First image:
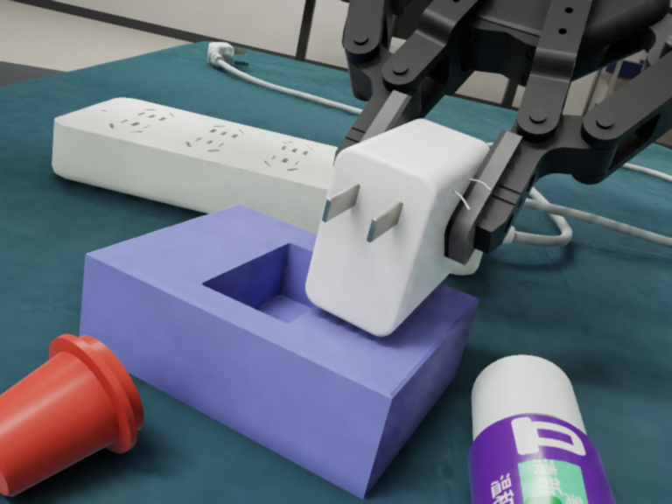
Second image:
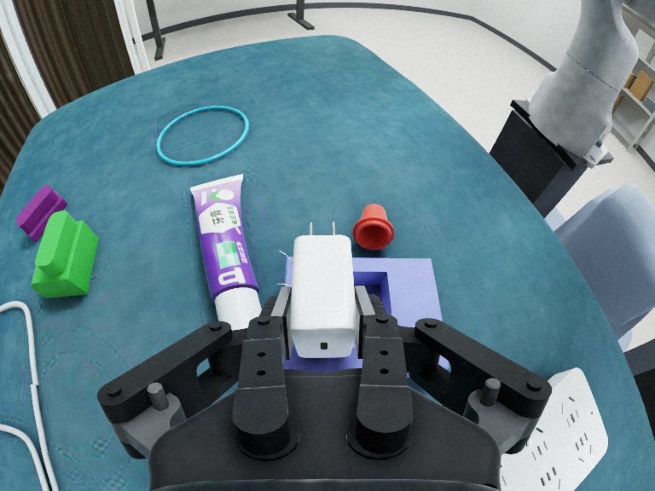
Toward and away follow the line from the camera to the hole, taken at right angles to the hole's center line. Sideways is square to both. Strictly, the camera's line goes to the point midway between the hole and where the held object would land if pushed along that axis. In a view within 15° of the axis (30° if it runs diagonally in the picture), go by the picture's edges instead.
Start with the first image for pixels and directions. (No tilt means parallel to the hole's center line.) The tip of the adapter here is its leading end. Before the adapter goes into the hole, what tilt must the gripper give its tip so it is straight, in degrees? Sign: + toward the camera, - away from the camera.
+5°

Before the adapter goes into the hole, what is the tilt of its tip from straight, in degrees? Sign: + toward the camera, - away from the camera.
-5°

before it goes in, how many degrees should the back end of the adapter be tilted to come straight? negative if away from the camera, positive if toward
-5°

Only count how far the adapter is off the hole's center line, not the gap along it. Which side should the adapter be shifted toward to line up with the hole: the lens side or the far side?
the far side

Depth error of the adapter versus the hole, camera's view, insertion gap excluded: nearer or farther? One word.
nearer

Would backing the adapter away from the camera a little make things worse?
No

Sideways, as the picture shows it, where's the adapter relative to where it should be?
Too far right
